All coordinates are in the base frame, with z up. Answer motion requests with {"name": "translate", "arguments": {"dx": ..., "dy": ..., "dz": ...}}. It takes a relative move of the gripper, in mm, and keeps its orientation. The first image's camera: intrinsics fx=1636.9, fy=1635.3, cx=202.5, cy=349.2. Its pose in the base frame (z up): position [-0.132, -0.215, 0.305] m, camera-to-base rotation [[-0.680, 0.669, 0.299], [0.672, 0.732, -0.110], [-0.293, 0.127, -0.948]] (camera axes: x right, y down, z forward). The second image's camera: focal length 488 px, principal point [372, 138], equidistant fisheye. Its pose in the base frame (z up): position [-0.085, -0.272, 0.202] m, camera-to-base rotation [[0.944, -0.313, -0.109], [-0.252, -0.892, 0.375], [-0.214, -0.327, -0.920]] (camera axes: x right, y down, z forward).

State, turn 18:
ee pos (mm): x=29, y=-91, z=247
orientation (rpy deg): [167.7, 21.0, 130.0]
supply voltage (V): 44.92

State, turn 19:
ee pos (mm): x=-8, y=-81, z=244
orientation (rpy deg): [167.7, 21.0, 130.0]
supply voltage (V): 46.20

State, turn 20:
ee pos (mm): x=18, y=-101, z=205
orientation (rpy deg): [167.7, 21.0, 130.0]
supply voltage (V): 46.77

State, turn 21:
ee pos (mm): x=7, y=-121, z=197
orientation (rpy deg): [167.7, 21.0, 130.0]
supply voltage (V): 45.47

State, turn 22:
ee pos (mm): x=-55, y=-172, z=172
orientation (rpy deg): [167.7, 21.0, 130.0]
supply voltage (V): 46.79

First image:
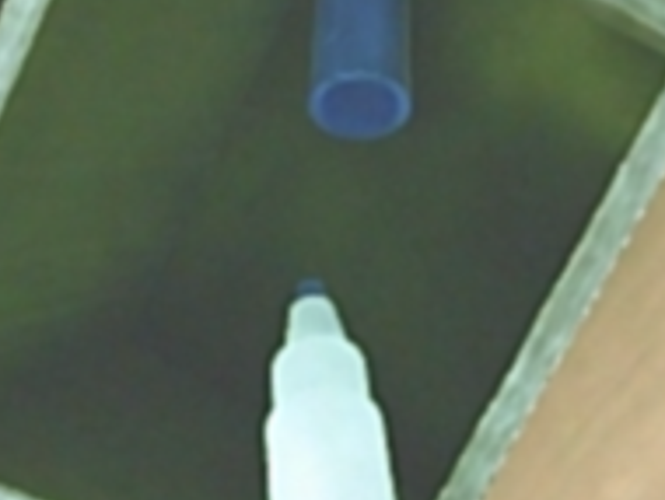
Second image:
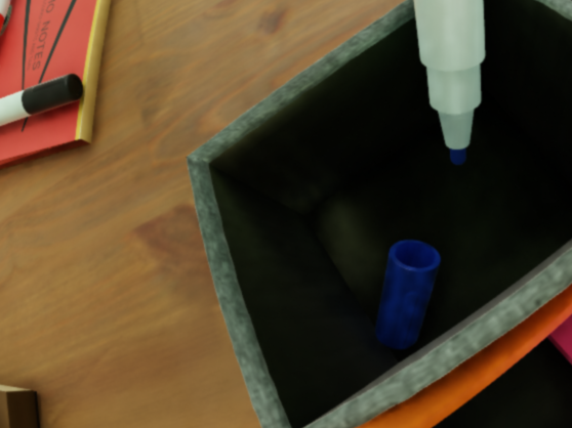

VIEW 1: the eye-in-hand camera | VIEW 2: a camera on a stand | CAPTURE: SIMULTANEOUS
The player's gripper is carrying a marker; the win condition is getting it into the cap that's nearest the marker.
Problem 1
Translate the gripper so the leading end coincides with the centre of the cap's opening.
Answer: {"name": "translate", "arguments": {"dx": -19, "dy": -16, "dz": -22}}
